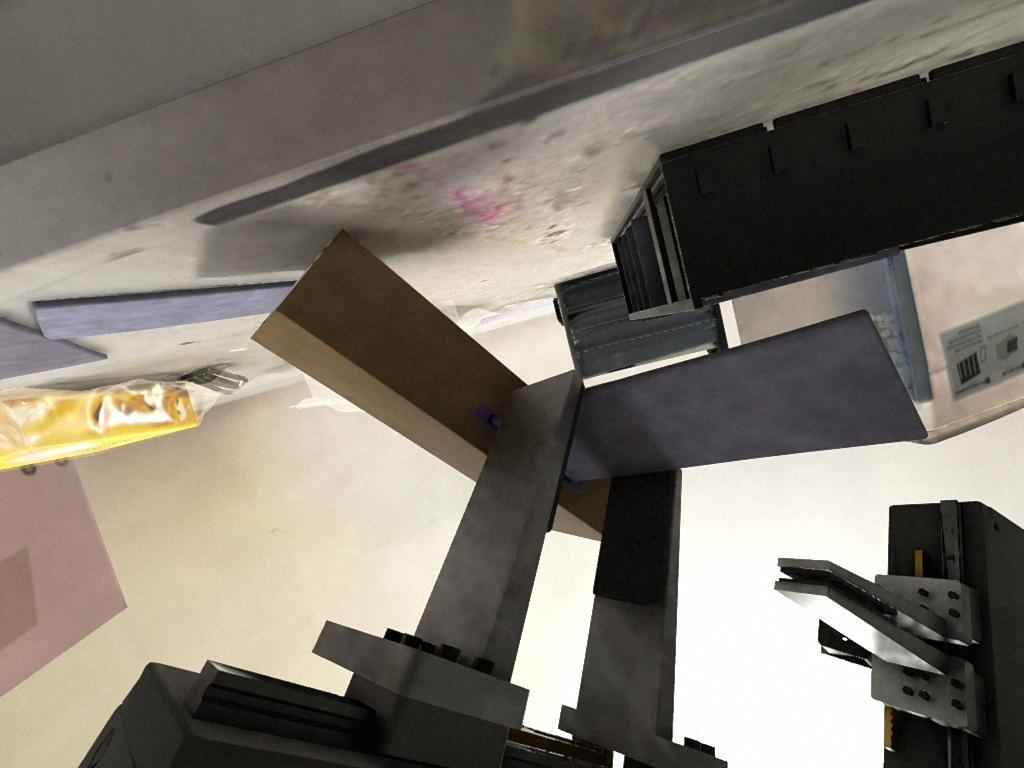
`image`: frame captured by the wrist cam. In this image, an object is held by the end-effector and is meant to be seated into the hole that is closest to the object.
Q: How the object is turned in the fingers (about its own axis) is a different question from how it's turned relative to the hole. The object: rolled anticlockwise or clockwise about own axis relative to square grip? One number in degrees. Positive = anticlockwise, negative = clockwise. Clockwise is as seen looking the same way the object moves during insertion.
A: 1
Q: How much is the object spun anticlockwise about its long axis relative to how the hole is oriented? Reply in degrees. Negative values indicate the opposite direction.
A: 1
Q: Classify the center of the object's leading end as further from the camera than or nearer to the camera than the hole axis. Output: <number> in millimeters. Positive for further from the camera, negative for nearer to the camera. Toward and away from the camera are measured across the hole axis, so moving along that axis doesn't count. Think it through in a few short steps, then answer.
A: Leading end at (535,450), hole at (533,450)
Gap along the axis ≈ 0.8 mm
Pushed straight in, it lands at (533,450)
Its miss has a component of 0.0 px nearer to the camera
Scale that way ≈ 1.99 px/mm
Offset = 0.0 / 1.99 = 0.0 mm
Final answer: 0.0
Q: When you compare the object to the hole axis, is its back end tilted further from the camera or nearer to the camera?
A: further
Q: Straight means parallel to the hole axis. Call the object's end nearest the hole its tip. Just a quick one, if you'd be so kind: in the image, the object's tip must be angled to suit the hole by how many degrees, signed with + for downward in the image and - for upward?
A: -9°
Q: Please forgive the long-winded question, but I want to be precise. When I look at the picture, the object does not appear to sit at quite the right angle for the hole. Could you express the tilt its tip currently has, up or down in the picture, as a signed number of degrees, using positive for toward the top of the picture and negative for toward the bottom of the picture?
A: -9°
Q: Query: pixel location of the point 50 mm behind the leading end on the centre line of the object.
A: (654,427)
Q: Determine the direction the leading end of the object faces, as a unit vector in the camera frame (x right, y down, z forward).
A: [-0.68, 0.24, 0.70]
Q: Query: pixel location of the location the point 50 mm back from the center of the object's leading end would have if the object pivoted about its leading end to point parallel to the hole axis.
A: (649,454)
